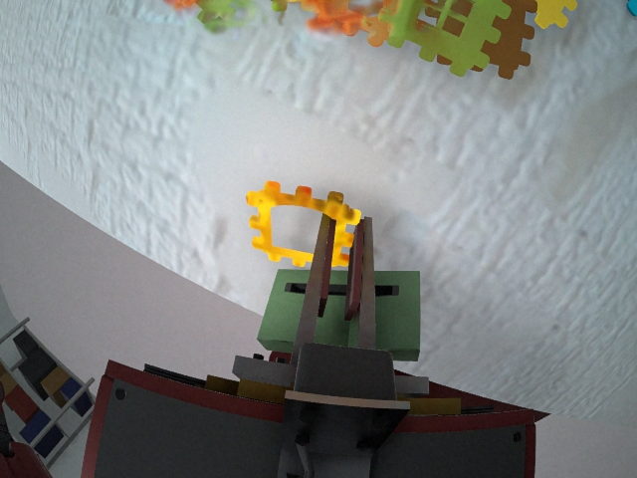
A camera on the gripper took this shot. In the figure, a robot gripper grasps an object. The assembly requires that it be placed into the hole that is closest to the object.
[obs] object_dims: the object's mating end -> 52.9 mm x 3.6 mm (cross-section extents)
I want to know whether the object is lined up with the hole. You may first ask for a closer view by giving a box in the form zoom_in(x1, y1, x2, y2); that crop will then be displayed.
zoom_in(140, 100, 430, 390)
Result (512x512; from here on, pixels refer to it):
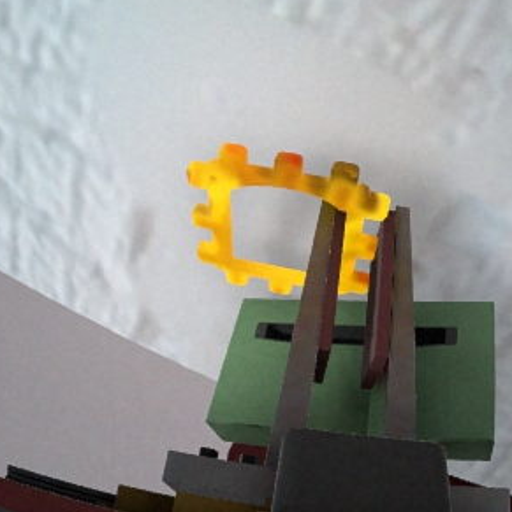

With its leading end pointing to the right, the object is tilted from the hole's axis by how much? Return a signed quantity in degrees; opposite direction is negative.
-15

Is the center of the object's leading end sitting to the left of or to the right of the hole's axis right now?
left

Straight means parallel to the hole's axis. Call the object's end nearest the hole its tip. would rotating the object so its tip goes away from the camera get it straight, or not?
no

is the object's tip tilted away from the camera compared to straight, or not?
yes

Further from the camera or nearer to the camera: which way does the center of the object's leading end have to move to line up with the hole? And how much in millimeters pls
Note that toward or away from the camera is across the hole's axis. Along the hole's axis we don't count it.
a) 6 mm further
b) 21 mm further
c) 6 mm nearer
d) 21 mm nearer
d

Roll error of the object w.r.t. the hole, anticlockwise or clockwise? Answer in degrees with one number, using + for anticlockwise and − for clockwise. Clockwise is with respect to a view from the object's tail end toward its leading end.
0

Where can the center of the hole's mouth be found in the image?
[352, 335]

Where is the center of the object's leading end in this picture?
[280, 290]

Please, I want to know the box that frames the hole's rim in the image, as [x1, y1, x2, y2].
[265, 323, 445, 345]

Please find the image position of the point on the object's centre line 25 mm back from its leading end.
[283, 236]

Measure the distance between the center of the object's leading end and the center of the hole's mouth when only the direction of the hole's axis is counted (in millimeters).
6

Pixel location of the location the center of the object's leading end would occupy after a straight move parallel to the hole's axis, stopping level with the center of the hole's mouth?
[285, 302]
